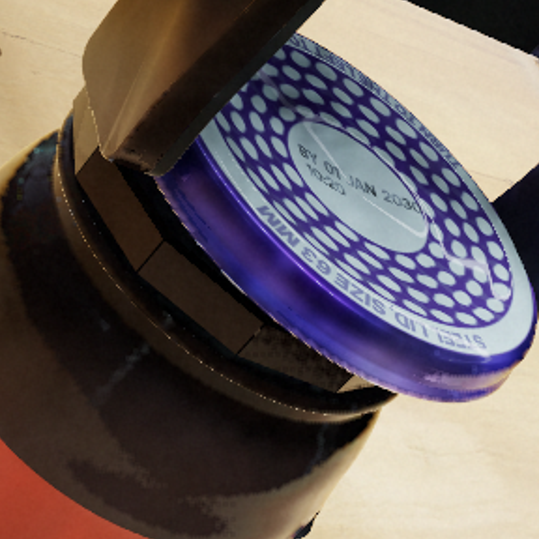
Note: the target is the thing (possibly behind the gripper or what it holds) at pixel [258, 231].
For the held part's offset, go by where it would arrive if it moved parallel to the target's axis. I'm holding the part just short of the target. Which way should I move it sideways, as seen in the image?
Left.
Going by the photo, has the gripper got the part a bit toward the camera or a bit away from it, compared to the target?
A bit toward the camera, 0.9 mm.
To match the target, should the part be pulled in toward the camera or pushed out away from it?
Pushed out
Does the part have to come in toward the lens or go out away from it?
out
